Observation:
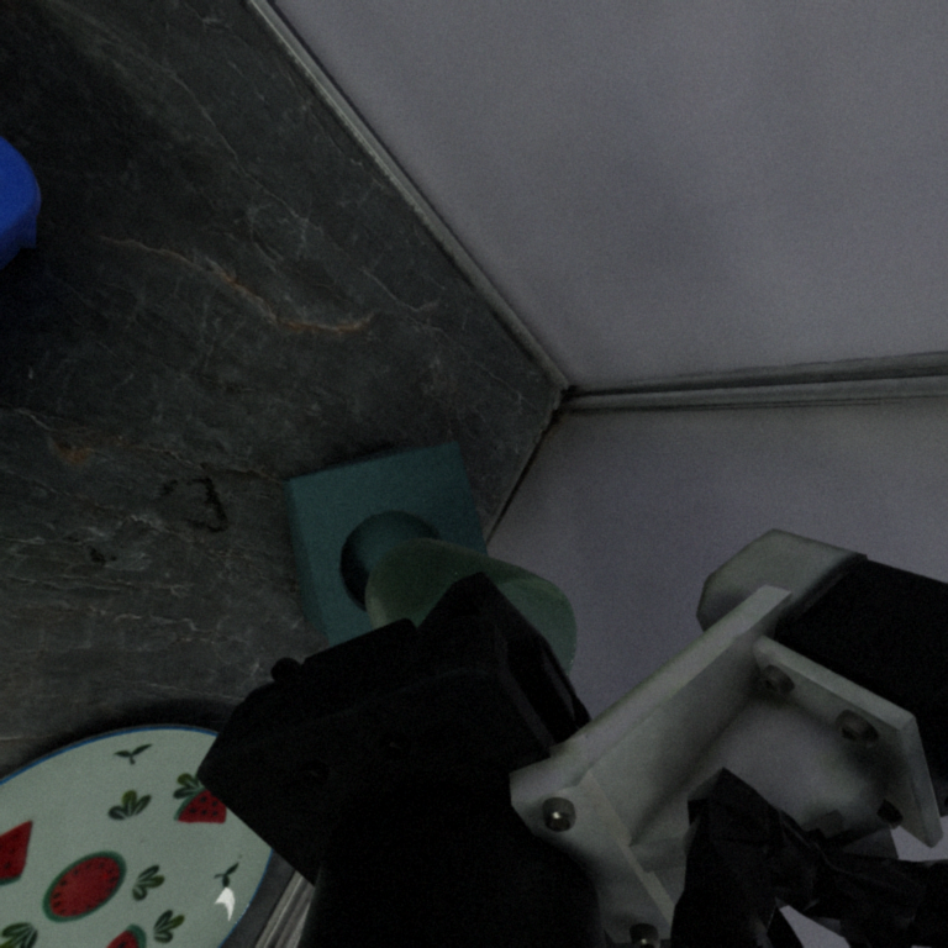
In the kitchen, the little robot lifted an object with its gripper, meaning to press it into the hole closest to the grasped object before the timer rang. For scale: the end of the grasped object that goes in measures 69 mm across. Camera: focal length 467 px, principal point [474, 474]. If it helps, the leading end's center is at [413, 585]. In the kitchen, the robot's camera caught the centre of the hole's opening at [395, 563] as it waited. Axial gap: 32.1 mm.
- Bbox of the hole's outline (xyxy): [339, 509, 447, 618]
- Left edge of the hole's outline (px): [338, 564]
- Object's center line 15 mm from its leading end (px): [424, 596]
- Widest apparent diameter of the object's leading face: 105 px
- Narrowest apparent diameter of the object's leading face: 83 px
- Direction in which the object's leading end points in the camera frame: [-0.53, -0.19, 0.83]
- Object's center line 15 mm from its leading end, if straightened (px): [416, 588]
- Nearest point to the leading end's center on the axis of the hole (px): [399, 567]
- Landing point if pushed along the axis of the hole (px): [408, 580]
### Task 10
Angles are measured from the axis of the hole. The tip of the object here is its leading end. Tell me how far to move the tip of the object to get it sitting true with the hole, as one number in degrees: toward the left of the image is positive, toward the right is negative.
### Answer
-19°
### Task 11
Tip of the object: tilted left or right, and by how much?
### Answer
Left by 19°
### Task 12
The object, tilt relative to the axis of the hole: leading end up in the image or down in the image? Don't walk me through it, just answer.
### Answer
Up
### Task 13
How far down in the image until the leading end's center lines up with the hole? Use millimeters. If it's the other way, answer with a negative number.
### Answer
-10.8
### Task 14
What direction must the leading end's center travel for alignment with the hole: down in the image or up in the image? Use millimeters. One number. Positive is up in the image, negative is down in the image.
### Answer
10.8
